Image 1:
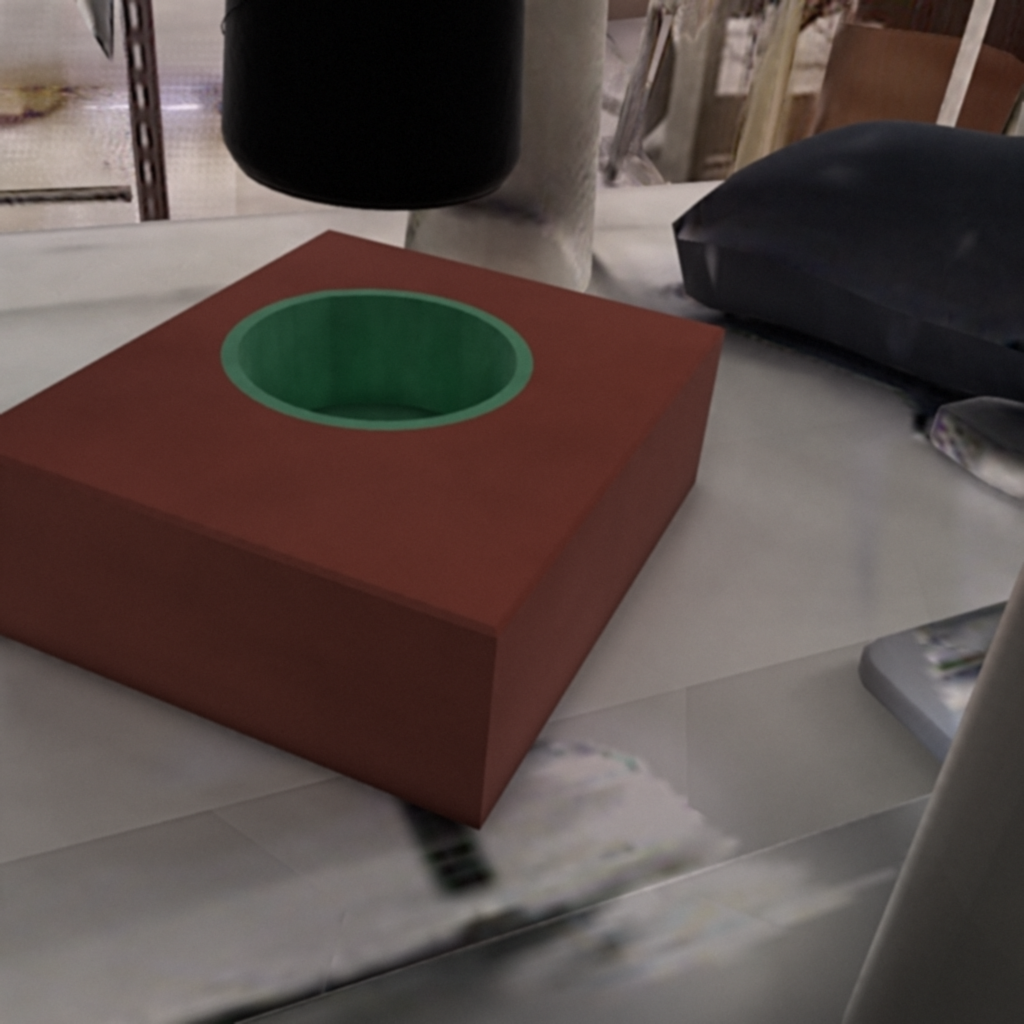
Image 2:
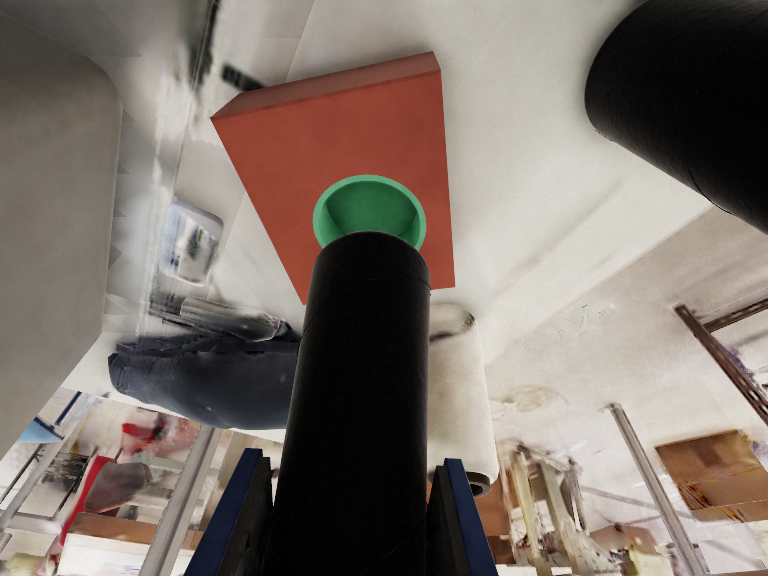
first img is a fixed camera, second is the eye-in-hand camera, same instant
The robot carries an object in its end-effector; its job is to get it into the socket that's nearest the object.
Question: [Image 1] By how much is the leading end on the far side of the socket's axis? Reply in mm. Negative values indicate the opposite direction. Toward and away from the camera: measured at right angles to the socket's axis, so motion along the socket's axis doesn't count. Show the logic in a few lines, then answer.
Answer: Image 1: leading end at (372, 164), socket at (378, 351)
Image 2: leading end at (371, 273), socket at (369, 228)
Let g be the gap along the axis, d the offset away from image 1's camera, and s the offset to the right in image 1
s ≈ -1.4 mm
In image 1 it looks 28.9 mm out along the axis: 0.9 g + 0.45 d = 28.9
In image 2 it looks 2.5 mm across the axis (right is positive): 0.72 d - 0.69 s = 2.5
Solving: g = 31.0 mm, d = 2.1 mm
=> 2.1
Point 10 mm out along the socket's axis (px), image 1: (379, 296)
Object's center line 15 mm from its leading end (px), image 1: (375, 65)
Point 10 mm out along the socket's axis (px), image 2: (368, 241)
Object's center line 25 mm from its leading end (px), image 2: (367, 321)
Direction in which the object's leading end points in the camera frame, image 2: [0.04, -0.69, 0.72]
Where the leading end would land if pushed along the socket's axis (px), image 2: (375, 230)
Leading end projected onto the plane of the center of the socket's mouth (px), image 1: (370, 345)

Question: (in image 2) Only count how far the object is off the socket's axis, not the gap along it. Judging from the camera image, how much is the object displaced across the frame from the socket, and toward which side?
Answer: 2.5 mm toward the right
